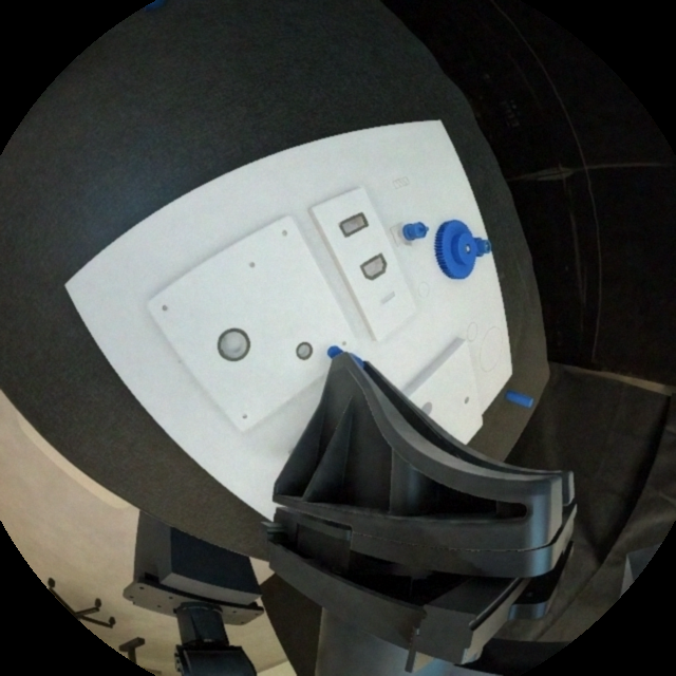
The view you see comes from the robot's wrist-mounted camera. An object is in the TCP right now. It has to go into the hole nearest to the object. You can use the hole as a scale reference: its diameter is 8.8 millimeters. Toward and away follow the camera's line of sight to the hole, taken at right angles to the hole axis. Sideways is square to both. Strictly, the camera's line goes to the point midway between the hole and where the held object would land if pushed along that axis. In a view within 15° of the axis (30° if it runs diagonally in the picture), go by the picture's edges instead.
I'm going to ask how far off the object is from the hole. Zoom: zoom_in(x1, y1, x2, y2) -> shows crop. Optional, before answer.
zoom_in(260, 280, 370, 390)
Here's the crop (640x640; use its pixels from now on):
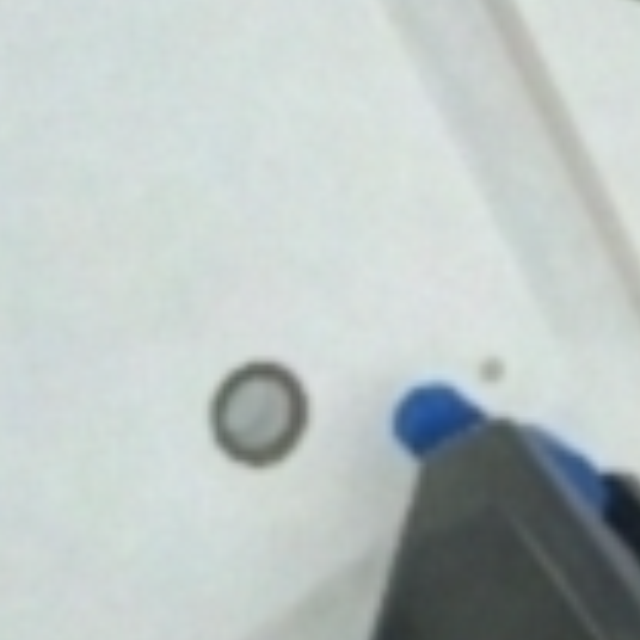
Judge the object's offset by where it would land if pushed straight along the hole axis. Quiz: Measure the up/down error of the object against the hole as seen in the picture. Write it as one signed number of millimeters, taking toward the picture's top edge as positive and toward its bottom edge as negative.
+9.1 mm
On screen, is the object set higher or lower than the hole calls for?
higher
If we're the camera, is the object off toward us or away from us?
away from us
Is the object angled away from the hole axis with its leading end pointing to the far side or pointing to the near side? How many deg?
Unclear from this view: somewhere between 9 degrees to the near side and 24 degrees to the far side. A closer look or another angle would help.
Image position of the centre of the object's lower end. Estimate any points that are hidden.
(427, 417)
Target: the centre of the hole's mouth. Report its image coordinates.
(259, 414)
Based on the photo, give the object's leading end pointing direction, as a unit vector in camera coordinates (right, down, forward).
[-0.40, -0.28, 0.88]
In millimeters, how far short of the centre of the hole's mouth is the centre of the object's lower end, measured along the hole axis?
26.5 mm
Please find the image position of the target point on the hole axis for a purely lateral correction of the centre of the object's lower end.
(346, 470)
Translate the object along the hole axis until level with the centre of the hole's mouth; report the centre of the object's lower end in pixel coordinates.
(331, 368)
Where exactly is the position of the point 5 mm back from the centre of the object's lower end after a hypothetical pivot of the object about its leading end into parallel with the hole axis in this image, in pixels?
(449, 428)
